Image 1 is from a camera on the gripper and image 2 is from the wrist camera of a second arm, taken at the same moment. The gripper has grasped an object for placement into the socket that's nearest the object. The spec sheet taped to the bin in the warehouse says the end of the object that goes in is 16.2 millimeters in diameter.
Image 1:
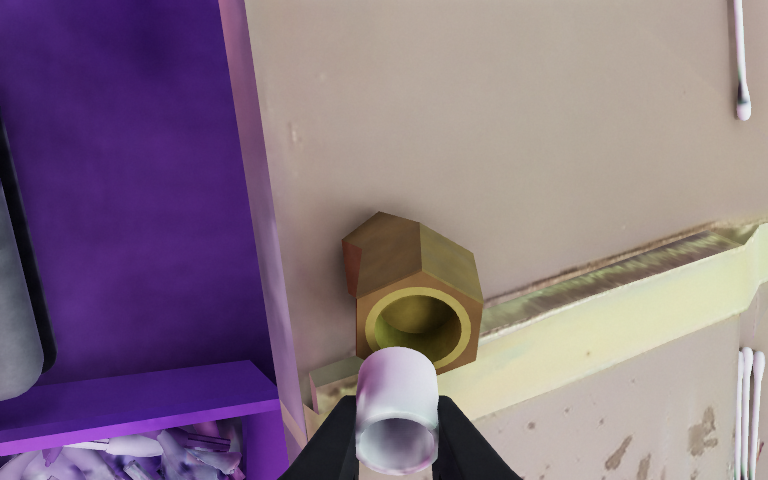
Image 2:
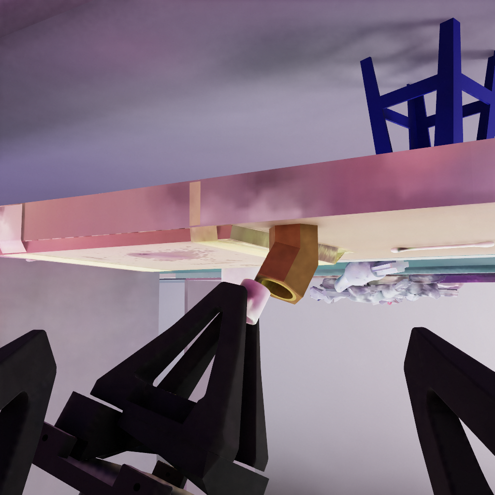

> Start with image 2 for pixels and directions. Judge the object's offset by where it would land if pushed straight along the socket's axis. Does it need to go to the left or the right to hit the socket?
right
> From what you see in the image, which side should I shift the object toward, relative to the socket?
The right
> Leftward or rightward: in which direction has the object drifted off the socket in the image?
Leftward
